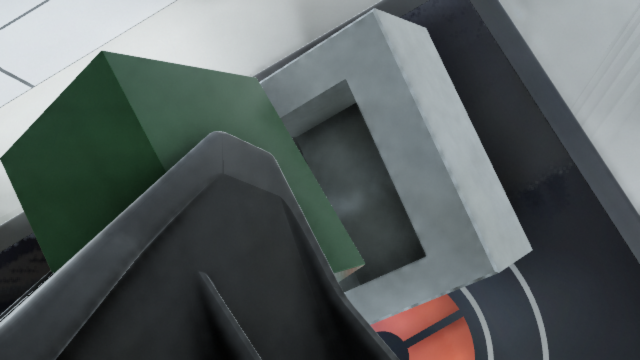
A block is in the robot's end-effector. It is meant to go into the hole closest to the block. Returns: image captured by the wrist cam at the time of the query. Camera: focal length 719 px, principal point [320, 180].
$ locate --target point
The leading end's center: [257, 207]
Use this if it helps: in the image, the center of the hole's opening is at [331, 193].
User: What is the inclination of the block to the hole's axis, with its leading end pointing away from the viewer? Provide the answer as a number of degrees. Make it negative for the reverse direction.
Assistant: -1.2

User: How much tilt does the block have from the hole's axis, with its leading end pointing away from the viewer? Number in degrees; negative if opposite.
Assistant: -1.2

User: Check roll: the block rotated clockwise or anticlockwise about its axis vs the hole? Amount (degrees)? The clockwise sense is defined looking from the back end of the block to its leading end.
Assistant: anticlockwise, 8.6 deg

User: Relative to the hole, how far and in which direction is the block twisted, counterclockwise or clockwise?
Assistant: It's twisted 8.6° counterclockwise.

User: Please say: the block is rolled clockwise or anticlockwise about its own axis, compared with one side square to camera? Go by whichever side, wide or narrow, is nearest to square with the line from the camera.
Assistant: anticlockwise

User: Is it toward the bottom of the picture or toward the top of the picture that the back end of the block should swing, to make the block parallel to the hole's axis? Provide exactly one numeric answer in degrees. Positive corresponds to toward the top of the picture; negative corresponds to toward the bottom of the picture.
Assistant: -2.0

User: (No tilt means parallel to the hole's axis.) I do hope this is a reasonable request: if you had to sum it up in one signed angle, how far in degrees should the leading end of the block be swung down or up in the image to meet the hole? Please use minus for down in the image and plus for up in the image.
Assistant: +2.0°
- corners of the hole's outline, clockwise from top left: [247, 137], [345, 78], [426, 256], [318, 303]
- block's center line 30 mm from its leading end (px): [138, 219]
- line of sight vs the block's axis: 34.6 deg
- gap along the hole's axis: 28.2 mm
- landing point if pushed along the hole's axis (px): [329, 195]
